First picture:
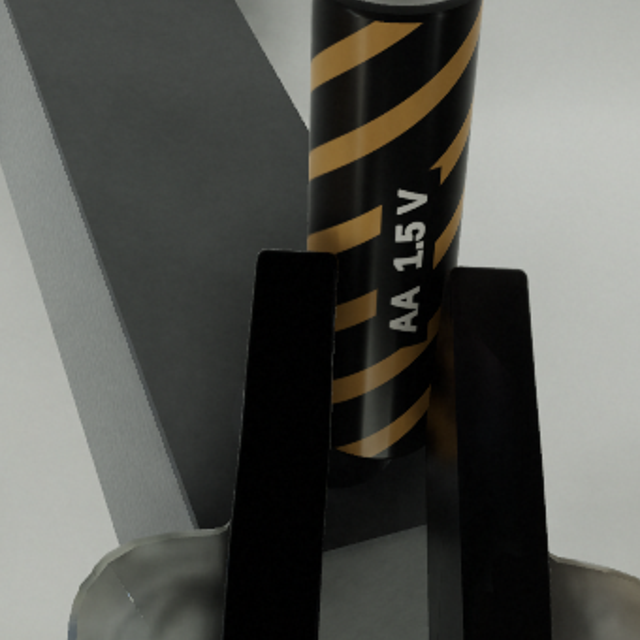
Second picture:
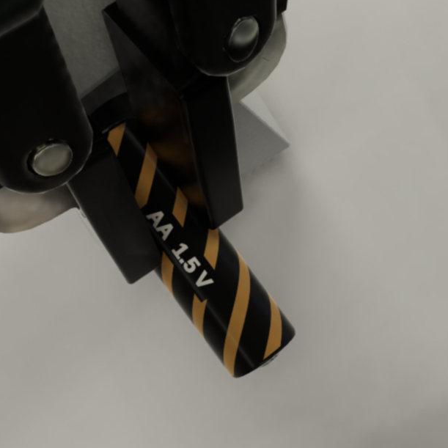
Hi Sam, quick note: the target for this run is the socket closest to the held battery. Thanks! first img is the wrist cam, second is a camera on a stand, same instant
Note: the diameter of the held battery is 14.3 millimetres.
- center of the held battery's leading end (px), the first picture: (373, 414)
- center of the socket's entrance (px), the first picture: (323, 423)
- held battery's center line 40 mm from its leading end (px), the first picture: (392, 71)
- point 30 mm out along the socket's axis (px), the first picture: (379, 222)
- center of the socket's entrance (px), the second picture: (120, 115)
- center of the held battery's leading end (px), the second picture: (105, 139)
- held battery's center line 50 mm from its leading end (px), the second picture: (269, 360)
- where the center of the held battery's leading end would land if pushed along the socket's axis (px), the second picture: (97, 125)
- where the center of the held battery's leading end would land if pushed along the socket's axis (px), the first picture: (367, 432)
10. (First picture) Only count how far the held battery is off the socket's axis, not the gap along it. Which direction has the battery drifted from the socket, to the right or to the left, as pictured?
It has drifted to the right.
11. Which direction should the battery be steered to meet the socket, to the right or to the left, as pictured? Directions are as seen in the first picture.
It should be steered to the left.
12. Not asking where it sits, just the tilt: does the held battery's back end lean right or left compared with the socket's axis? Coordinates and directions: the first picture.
left
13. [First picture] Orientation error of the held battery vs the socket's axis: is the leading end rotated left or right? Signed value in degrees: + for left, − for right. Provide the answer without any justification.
-11
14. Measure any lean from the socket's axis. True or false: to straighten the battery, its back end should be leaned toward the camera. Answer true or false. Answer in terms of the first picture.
true
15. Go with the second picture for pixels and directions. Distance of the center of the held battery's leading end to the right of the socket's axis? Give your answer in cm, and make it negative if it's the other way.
-0.47
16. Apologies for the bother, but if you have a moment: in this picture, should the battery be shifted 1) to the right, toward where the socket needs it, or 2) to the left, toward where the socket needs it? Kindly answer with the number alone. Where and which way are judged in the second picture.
1
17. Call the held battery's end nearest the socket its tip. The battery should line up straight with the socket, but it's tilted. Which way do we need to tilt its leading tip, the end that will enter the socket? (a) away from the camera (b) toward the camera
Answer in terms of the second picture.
a
